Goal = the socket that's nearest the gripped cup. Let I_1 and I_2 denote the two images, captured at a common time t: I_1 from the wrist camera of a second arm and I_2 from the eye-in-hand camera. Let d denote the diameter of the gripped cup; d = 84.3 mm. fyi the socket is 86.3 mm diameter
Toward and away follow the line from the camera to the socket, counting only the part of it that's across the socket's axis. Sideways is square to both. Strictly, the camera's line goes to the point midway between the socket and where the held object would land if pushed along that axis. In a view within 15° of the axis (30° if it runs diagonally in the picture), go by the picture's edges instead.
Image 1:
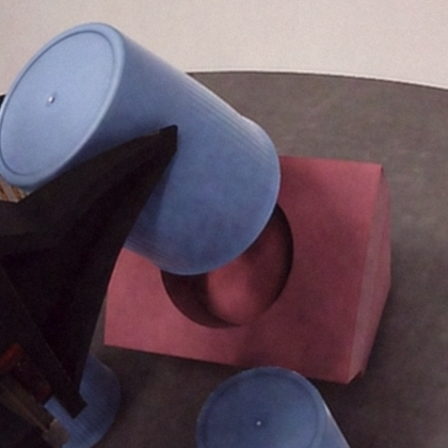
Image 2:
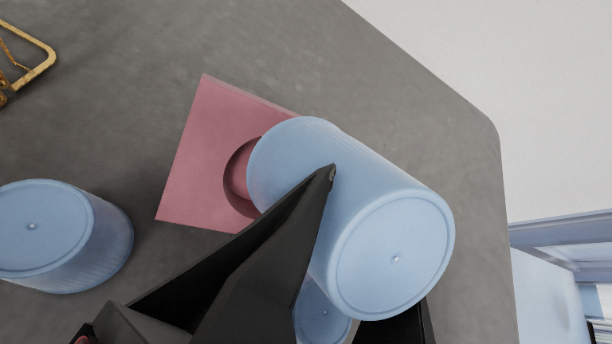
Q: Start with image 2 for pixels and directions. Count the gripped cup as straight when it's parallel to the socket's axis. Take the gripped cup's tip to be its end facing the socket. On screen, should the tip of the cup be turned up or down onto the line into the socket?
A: up

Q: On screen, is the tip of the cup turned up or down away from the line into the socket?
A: down

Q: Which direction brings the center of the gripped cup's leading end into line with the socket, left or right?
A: left

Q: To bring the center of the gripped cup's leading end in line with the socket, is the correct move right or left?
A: left

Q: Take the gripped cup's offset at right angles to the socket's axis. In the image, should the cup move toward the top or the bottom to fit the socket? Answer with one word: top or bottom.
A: bottom

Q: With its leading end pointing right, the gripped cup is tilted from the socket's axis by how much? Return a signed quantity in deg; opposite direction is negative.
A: -1
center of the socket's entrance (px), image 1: x=222, y=254
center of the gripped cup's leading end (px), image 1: x=199, y=191
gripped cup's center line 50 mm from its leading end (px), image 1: x=144, y=156
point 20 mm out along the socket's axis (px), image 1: x=207, y=251
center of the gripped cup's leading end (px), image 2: x=303, y=173
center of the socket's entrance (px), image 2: x=272, y=180
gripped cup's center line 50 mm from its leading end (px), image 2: x=331, y=199
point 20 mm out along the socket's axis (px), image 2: x=277, y=190
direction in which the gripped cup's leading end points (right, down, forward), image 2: [-0.33, -0.29, 0.90]
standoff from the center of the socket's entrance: 45.9 mm
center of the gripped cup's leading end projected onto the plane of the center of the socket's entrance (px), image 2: x=287, y=153
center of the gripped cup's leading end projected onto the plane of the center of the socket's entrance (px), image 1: x=235, y=206

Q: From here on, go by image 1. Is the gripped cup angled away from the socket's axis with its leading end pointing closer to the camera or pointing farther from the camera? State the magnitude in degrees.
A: closer, 3 deg

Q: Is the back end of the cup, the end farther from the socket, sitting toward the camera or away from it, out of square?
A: Away from it
